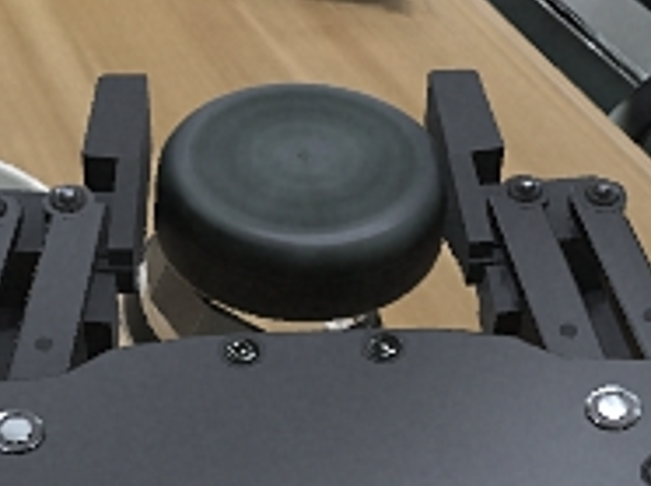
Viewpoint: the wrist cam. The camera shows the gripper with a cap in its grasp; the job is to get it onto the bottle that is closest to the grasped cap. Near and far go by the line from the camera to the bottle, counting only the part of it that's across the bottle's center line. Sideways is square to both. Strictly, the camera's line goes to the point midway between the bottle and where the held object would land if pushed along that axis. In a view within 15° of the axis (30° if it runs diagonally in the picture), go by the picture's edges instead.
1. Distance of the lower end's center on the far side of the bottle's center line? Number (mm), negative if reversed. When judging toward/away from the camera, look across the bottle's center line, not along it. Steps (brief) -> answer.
Lower end at [299, 223], bottle at [277, 254]
Gap along the axis ≈ 8.7 mm
Pushed straight on, it lands at [276, 262]
Its miss has a component of 7.6 px to the near side
Scale that way ≈ 4.28 px/mm
Offset = 7.6 / 4.28 = 1.8 mm
So: -1.8
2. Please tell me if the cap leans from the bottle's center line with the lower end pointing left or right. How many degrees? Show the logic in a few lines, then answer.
Lower end at [299, 223]
10 mm back along its center line: [304, 171]
If it were straight, that would be at [326, 174]
The difference has a component of 21.5 px left
At about 7.13 px/mm, that's 21.5 / 7.13 = 3.0 mm
Its rear end leans asin(3.0 / 10) = 17° that way, so its lower end points right
So: Right, 17°
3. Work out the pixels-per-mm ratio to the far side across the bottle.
4.3
